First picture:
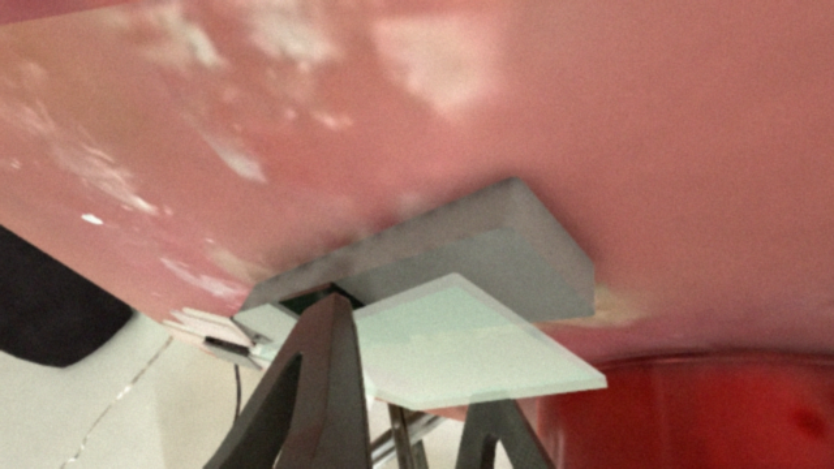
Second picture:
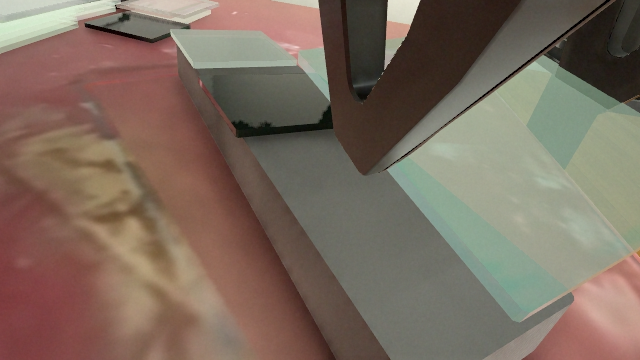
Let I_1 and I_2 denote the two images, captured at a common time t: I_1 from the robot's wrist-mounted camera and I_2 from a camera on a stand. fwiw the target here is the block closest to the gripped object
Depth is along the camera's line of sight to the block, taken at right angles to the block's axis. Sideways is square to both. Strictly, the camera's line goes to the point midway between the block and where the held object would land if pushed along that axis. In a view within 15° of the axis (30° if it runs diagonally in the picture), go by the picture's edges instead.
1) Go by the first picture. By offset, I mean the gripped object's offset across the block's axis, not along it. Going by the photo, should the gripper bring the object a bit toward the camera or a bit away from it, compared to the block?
A bit away from the camera, 19.3 mm.

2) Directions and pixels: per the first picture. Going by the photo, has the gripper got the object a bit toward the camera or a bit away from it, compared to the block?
A bit toward the camera, 19.3 mm.

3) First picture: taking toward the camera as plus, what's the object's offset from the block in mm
+19.3 mm

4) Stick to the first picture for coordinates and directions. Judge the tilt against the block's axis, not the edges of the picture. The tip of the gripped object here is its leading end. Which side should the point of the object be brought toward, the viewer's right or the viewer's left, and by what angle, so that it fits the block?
The viewer's right, 10°
